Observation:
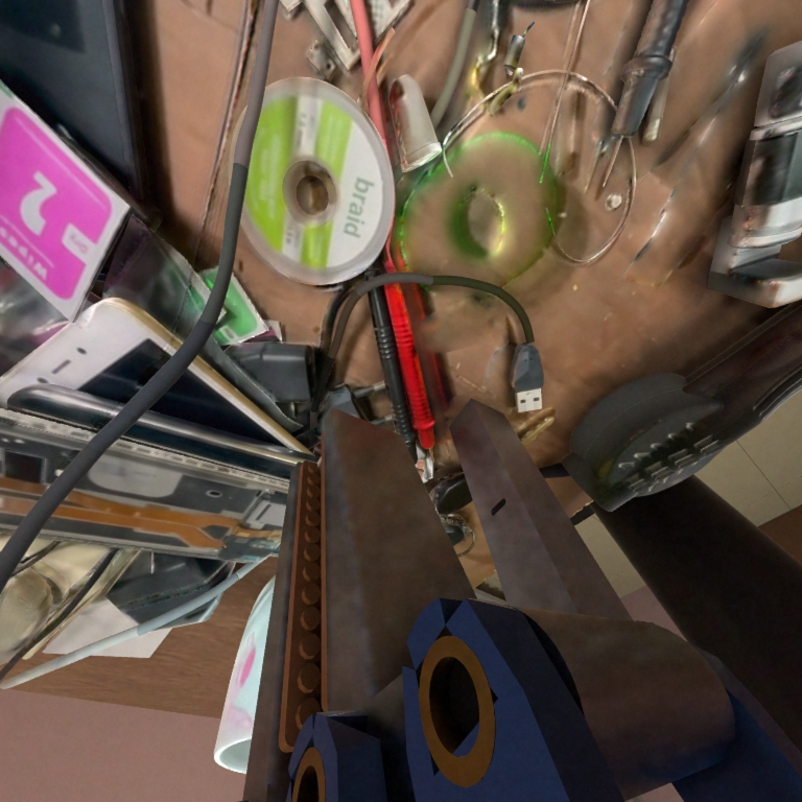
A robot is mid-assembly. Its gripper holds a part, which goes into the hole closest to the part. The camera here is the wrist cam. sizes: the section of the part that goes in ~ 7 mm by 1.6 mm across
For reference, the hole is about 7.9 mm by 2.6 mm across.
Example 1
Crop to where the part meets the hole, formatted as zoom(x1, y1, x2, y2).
zoom(390, 440, 530, 580)
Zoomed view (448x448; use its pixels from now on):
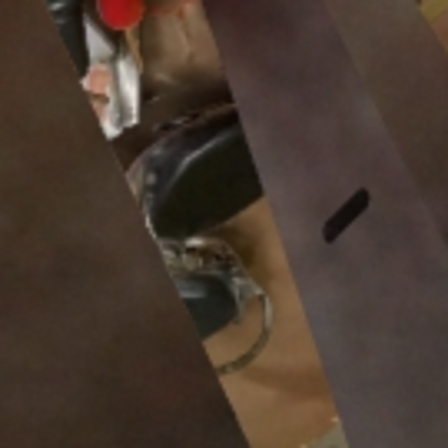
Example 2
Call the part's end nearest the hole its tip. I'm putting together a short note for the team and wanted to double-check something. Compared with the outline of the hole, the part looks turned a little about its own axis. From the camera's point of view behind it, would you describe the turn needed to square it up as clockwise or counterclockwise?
Clockwise
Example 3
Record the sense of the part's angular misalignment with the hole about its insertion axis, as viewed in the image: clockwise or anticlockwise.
anticlockwise
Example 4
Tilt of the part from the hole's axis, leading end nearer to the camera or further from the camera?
further
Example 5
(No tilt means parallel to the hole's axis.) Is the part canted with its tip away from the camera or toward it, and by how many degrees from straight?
Tip away from the camera, 11°
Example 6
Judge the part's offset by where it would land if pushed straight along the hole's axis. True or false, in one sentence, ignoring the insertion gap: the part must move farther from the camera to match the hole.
True, it must move farther from the camera.
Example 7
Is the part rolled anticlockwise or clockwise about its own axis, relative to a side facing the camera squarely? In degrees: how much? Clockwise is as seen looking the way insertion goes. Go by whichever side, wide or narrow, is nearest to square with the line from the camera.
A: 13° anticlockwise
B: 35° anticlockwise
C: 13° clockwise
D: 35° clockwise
D
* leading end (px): [95, 120]
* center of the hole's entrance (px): [345, 215]
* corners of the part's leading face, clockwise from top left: [107, 93], [111, 100], [82, 148], [79, 140]
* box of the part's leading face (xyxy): [79, 93, 111, 148]
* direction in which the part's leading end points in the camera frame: [0.83, 0.27, 0.49]
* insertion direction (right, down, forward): [0.87, 0.39, 0.30]
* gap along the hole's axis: 33.6 mm
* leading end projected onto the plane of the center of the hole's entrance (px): [363, 220]
